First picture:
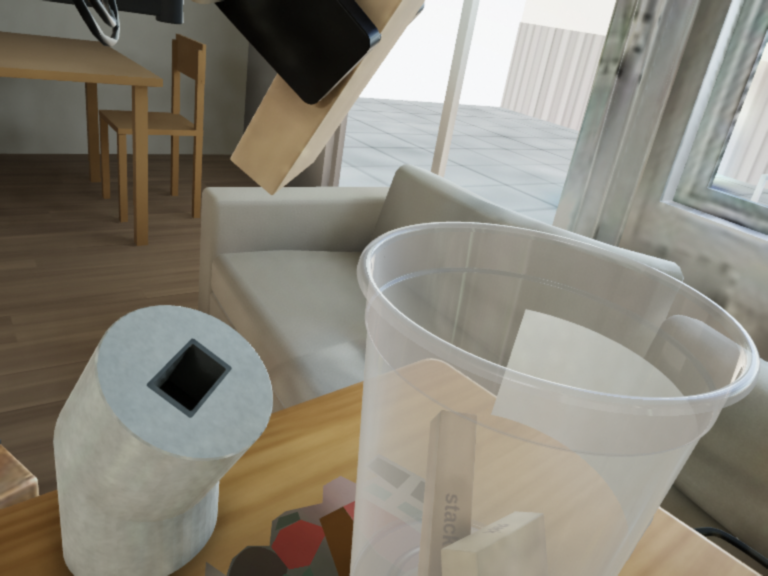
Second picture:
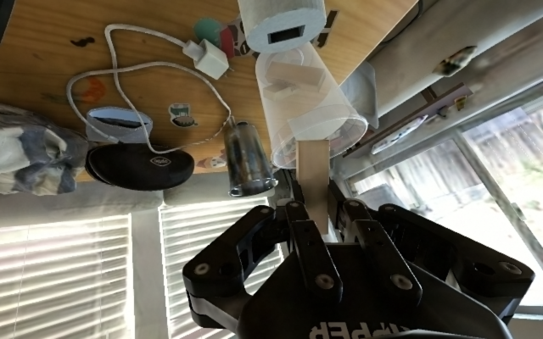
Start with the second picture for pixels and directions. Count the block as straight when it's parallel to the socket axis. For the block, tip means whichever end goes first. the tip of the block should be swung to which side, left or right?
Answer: left
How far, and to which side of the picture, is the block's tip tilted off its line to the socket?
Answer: 10° to the right
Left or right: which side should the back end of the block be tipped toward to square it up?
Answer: Right
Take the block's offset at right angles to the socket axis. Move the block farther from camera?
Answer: Yes
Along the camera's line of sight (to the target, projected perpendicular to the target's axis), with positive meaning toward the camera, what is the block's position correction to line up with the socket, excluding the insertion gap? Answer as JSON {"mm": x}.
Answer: {"mm": -16}
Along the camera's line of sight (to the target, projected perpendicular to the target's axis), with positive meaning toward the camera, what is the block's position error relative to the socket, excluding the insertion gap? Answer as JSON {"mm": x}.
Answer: {"mm": 16}
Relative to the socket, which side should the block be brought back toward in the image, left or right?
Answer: Left
